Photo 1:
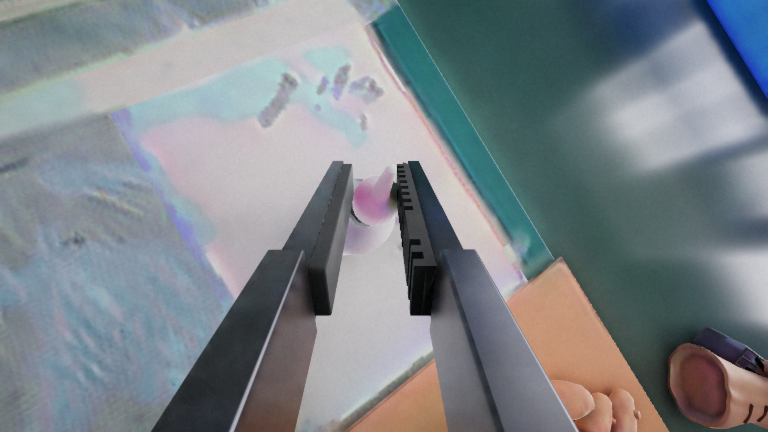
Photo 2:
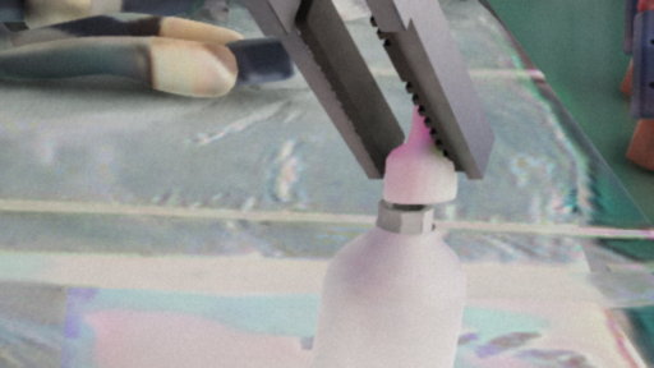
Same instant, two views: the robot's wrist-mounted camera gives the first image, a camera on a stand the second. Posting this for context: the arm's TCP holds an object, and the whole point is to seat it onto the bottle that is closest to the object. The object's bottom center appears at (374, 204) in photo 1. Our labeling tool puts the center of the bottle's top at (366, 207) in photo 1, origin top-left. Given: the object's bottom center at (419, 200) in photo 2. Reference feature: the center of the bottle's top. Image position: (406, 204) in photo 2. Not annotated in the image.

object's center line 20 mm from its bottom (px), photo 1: (381, 187)
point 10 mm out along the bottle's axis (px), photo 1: (371, 202)
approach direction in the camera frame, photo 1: [-0.21, 0.16, 0.96]
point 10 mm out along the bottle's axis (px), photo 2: (409, 163)
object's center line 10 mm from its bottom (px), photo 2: (421, 158)
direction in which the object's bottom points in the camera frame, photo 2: [-0.03, 0.97, 0.22]
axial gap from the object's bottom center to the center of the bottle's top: 1.3 mm
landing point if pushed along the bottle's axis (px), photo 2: (418, 205)
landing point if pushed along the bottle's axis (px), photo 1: (373, 205)
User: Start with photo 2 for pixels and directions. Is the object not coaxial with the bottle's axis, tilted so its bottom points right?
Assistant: yes
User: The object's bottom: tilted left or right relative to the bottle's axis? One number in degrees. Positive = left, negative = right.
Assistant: -2
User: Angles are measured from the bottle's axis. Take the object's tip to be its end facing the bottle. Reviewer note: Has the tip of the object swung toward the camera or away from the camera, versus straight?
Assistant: The tip has swung 5° toward the camera.
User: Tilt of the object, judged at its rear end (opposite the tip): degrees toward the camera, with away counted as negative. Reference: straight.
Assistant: -5°
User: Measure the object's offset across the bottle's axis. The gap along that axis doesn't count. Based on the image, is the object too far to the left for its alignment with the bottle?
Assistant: No
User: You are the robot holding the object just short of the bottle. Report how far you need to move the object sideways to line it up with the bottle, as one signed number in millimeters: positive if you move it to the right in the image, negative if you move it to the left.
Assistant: -2.9 mm
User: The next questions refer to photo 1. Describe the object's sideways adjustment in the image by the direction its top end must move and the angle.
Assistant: Right, 4°
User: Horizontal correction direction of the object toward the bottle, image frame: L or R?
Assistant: L
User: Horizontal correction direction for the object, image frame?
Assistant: left
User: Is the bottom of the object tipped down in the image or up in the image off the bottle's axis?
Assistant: down
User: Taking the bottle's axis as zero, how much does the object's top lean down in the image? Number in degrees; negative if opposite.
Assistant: -3
